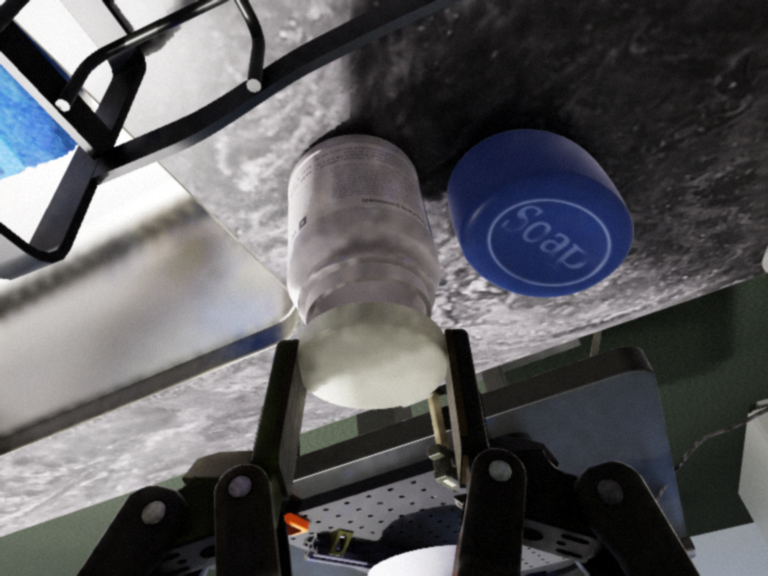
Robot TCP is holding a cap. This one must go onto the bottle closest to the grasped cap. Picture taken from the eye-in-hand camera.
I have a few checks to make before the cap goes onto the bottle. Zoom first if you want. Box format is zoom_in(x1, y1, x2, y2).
zoom_in(220, 210, 470, 460)
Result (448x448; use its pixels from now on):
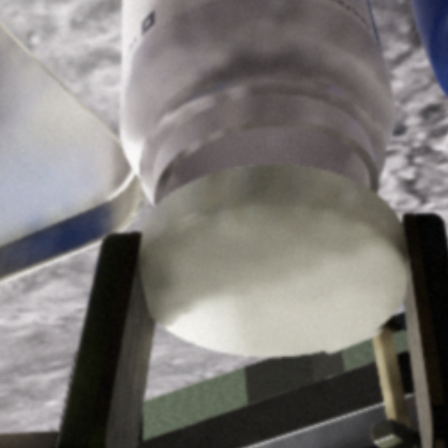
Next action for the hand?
Swing the cap's rear end 5° right, pivoting on its leading end. Move the cap 5 mm closer to the camera. Then guide it straight on.
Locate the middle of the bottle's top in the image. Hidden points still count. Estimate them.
(268,197)
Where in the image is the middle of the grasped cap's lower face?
(272,250)
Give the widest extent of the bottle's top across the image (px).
228 px
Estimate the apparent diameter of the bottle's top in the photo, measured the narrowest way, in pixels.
140 px
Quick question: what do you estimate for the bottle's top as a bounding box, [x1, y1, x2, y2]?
[153, 120, 379, 262]
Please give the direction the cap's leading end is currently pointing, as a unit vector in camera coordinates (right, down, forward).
[-0.02, -0.74, 0.68]
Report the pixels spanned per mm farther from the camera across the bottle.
3.8
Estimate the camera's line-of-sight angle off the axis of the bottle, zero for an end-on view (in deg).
52°
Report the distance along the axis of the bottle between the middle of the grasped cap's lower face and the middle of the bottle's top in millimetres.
7 mm
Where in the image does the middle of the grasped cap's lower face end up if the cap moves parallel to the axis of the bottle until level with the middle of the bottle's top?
(268,214)
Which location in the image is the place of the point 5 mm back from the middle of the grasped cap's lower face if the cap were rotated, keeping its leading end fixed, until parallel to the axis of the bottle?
(275,276)
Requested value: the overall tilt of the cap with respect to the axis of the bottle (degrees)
5°
